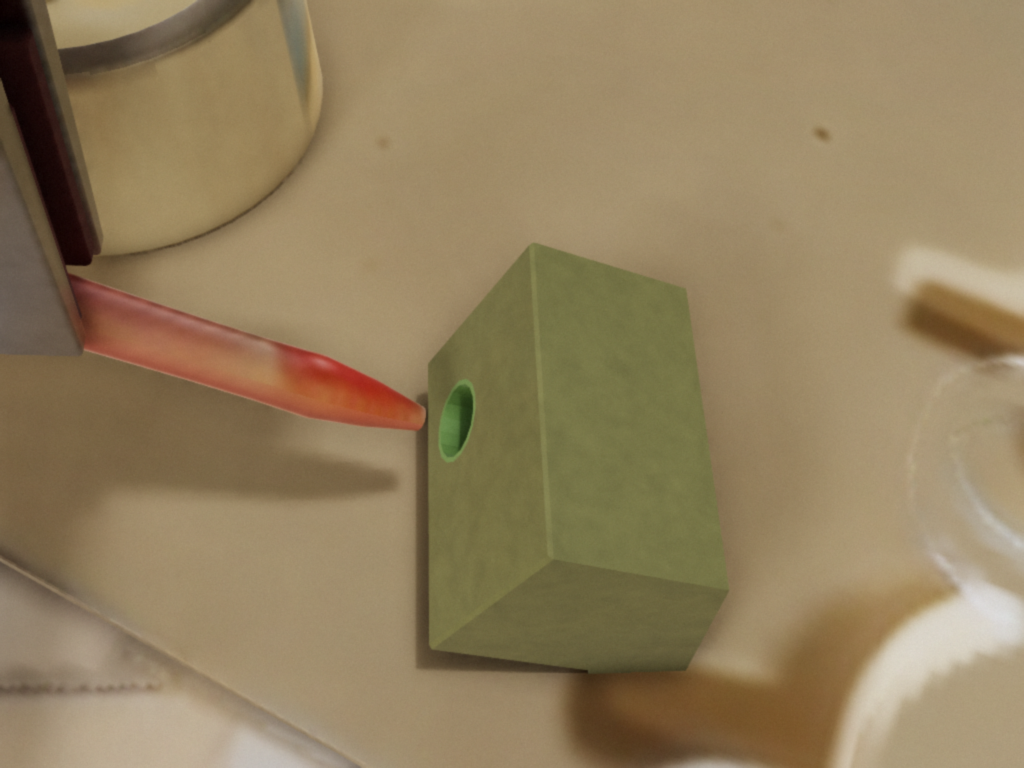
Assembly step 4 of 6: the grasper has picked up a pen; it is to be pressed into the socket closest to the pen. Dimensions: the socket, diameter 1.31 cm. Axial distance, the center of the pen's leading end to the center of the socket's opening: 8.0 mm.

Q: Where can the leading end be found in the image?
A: [419, 418]
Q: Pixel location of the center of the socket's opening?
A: [456, 420]
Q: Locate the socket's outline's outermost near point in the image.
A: [471, 423]
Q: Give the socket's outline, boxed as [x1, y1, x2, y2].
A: [440, 383, 473, 457]
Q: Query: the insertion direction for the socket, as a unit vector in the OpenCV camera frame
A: [0.88, 0.21, 0.42]
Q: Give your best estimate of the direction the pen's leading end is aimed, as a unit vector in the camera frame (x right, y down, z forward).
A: [0.81, 0.28, 0.51]
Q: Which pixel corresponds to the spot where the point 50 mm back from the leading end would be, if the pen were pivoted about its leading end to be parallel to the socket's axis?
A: [123, 353]
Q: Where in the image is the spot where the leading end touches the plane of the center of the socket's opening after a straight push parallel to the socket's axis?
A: [461, 427]
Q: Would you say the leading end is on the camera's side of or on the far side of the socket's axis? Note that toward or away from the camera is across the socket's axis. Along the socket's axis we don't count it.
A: Camera's side
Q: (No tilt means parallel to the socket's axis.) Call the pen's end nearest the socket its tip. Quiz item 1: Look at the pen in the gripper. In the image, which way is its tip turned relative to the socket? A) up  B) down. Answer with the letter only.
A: B
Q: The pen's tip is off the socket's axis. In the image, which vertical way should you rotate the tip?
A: Up
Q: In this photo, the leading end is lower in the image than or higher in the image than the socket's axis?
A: Lower
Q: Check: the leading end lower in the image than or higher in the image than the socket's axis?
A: Lower
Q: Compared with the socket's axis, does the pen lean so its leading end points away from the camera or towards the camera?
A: Away
